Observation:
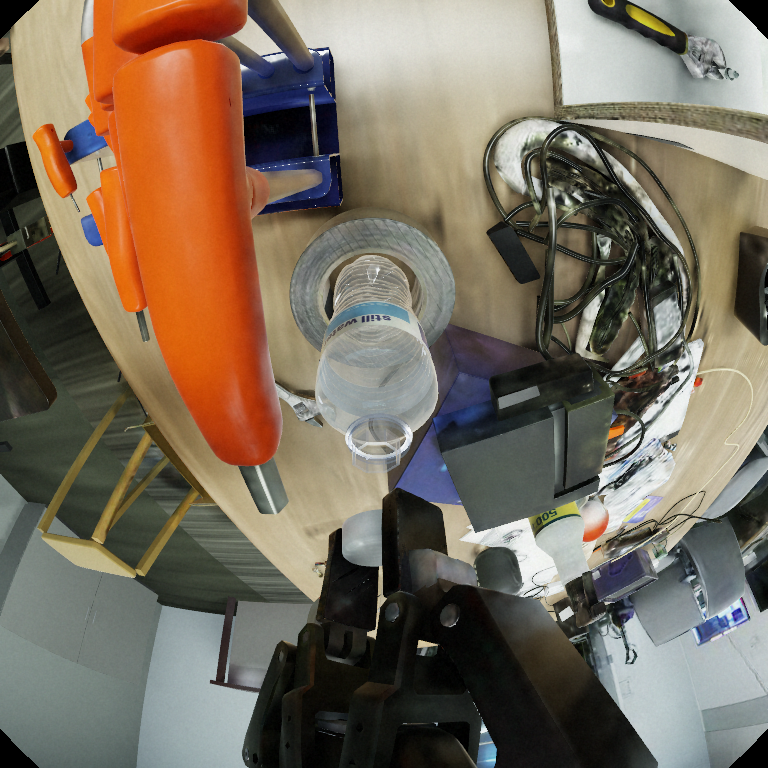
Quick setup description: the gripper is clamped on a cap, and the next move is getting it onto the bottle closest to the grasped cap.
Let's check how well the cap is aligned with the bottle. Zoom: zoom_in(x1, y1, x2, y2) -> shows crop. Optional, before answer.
zoom_in(320, 410, 490, 580)
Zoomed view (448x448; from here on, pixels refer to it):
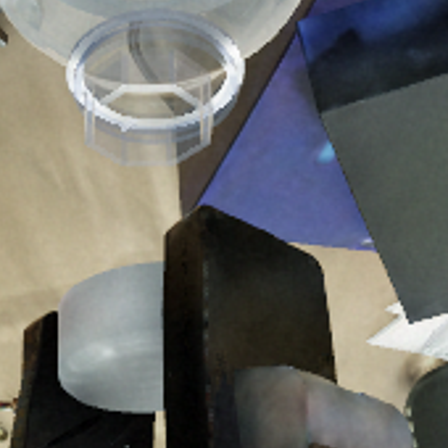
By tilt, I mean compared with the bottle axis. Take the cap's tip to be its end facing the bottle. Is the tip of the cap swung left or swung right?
It's swung left.
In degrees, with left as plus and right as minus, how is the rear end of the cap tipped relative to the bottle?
-4.2°
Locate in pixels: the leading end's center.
(154, 307)
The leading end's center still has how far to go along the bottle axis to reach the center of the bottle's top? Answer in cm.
3.27 cm
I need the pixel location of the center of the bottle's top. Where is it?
(147, 128)
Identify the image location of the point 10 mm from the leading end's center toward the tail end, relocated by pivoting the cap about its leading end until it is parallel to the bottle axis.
(156, 372)
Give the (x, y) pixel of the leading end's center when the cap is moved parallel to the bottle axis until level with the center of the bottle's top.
(148, 127)
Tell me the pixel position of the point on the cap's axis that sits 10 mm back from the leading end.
(162, 373)
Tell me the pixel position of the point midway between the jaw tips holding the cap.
(165, 288)
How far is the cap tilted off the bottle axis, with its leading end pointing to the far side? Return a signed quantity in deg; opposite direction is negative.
-2.5
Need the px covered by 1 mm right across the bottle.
6.3
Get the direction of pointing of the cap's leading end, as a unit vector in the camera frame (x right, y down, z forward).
[-0.11, -0.65, 0.75]
